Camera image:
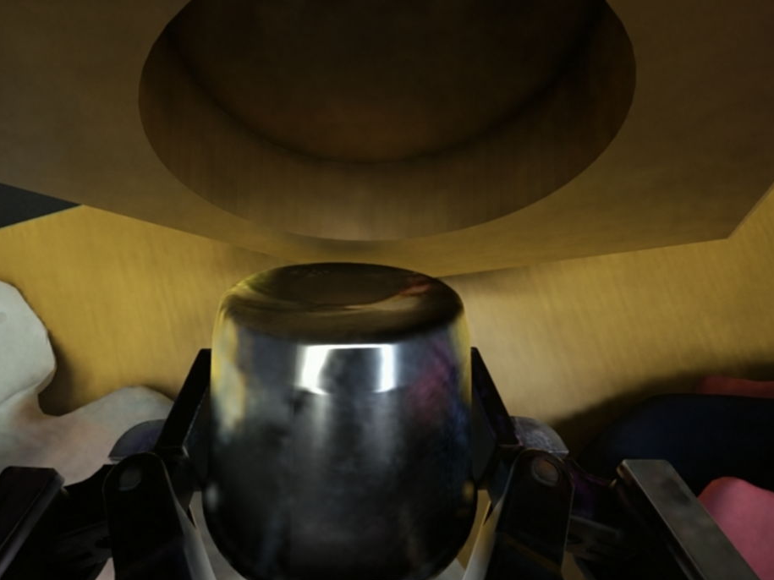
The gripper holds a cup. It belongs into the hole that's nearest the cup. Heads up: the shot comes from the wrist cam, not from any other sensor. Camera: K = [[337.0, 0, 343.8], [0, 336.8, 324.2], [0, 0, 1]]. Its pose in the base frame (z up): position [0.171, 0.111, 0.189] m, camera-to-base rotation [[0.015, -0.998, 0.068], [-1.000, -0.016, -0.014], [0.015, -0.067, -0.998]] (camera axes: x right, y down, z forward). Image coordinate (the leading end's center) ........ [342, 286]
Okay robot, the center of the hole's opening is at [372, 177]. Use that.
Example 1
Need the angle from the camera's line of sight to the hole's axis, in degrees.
63°

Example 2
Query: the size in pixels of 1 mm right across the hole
5.9

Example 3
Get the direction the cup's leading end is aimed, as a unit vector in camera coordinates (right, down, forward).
[0.01, -0.92, -0.40]

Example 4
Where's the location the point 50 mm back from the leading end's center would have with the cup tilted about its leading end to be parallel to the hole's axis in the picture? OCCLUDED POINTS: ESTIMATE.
[339, 498]

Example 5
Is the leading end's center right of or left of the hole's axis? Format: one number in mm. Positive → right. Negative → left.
-5.7

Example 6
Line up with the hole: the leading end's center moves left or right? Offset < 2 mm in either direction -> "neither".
right

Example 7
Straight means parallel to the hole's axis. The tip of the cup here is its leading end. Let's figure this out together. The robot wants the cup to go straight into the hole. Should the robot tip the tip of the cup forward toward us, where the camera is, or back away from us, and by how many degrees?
Back away from us, 28 degrees.

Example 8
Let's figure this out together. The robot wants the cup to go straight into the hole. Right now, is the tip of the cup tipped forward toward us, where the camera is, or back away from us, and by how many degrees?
Forward toward us, 28 degrees.

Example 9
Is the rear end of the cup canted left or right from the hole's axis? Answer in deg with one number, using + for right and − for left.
-1

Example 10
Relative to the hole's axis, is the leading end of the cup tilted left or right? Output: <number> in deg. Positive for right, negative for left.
1

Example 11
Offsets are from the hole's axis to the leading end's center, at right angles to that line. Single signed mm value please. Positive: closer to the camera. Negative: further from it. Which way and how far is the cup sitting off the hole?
-25.6

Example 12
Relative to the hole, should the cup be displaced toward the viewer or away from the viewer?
Toward the viewer

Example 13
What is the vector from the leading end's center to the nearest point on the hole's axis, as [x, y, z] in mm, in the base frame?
[0.0, -4.6, 25.9]

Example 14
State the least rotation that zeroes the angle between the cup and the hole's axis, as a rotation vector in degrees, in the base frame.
[0, 28, 0]

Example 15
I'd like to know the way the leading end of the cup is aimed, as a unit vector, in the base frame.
[0.89, 0.01, 0.46]

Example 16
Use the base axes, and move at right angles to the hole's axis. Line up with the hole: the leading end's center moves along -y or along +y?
-y
